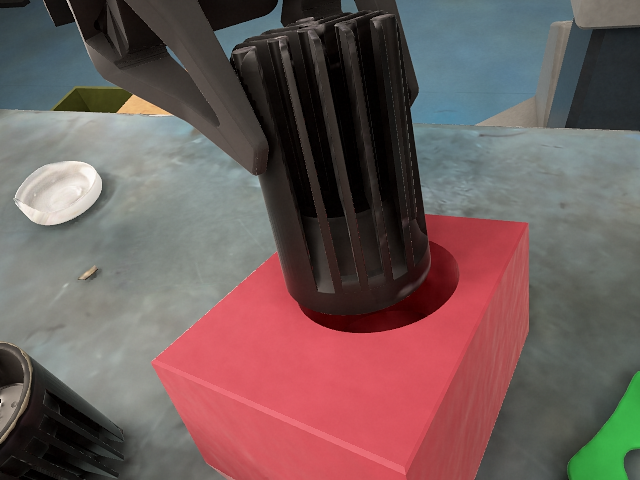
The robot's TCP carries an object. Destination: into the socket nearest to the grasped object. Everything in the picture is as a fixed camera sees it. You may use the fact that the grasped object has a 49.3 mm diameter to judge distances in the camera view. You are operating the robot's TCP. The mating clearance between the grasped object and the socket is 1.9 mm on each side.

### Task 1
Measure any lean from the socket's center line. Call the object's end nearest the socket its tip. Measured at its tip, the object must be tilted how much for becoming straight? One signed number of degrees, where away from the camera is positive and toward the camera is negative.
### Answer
-3°
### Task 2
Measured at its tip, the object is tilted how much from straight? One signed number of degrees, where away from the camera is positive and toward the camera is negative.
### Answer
+3°
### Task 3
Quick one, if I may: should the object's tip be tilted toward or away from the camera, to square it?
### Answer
Toward
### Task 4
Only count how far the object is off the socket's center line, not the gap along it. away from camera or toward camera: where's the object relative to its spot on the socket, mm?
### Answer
away from camera, 6.4 mm
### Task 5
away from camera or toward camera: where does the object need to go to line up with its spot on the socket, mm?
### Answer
toward camera, 6.4 mm
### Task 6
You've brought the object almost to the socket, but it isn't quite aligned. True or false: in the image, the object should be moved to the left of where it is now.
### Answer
False
